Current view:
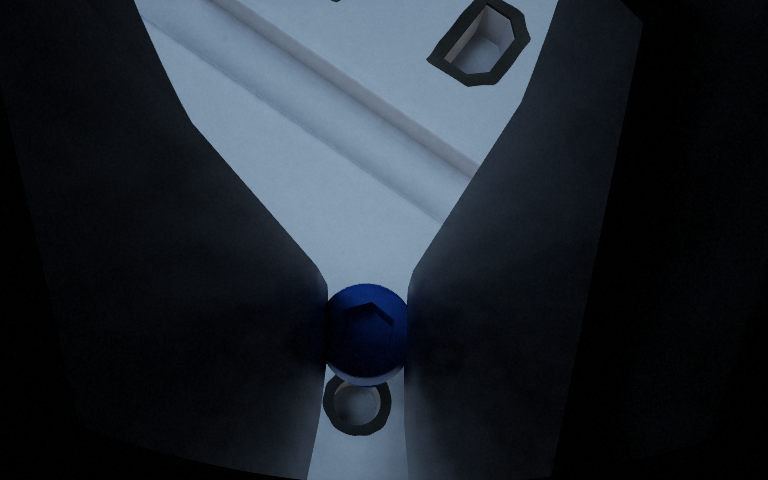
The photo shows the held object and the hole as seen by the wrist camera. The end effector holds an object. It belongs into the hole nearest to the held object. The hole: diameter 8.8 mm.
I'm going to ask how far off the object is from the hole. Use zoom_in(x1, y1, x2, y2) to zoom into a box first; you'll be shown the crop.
zoom_in(280, 270, 460, 450)
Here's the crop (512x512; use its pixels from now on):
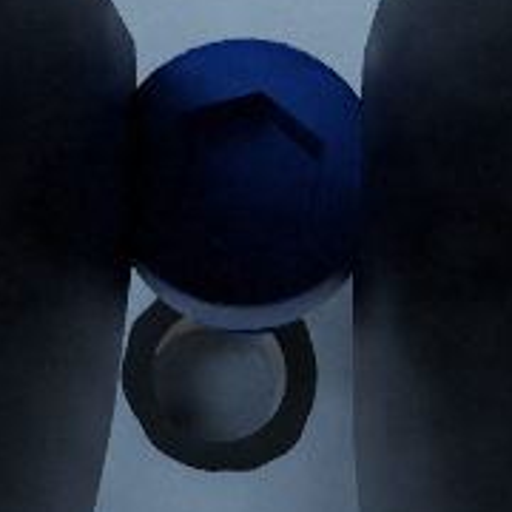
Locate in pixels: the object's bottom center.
[249, 264]
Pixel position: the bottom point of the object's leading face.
[249, 336]
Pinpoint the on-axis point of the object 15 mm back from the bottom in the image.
[247, 219]
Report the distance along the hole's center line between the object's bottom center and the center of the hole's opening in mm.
Can't tell exactly from nearly end-on: roughly 16 to 32 mm. A side view would settle it.
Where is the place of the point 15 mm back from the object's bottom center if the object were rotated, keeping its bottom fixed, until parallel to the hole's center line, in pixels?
[277, 211]
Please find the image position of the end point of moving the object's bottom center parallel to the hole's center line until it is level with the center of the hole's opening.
[222, 315]
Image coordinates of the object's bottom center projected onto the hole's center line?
[247, 327]
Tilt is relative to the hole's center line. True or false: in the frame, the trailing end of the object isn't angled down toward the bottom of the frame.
False
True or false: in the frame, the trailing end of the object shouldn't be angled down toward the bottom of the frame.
True
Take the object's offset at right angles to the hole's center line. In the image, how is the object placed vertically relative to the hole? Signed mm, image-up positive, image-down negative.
+3.7 mm
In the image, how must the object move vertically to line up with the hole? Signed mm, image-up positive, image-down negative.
-3.7 mm
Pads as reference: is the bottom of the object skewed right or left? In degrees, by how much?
0°
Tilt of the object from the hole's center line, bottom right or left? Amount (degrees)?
6° right
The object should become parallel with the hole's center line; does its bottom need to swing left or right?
left
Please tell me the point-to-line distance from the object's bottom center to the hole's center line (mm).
3.7
